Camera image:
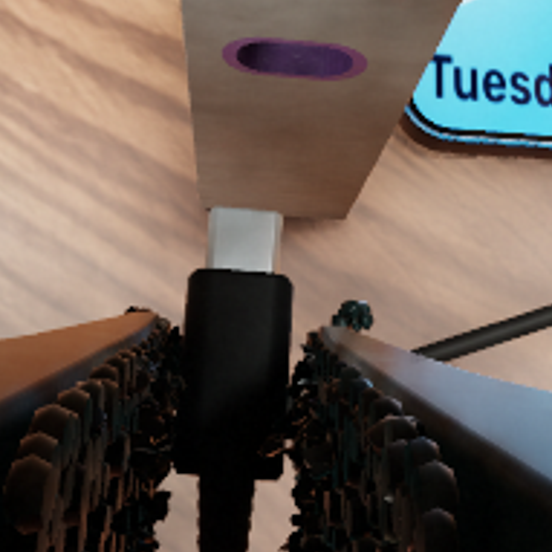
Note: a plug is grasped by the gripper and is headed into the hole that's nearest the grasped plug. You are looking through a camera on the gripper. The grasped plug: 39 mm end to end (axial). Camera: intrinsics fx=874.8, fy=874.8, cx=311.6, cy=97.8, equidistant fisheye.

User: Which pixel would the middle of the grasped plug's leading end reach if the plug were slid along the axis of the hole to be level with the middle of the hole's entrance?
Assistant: x=256, y=87

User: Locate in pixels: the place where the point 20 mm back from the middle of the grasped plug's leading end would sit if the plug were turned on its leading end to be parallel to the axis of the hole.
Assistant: x=232, y=388

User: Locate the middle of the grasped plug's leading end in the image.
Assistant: x=246, y=211

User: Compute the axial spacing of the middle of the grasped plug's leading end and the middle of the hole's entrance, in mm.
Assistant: 15.3 mm

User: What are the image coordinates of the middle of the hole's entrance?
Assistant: x=294, y=60

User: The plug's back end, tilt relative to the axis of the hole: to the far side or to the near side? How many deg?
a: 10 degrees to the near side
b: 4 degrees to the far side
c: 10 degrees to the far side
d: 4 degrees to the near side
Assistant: d

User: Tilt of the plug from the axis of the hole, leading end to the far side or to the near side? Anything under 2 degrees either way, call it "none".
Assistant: far side

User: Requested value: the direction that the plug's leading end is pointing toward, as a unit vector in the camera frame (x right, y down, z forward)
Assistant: [0.05, -0.90, 0.44]

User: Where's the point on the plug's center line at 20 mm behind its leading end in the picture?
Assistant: x=233, y=387

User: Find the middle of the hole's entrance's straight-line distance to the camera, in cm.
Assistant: 9.7 cm

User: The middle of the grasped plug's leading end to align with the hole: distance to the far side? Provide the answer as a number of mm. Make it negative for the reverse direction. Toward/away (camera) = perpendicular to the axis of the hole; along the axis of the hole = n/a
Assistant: -8.7

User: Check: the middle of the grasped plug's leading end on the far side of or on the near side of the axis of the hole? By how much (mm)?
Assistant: far side, 8.7 mm
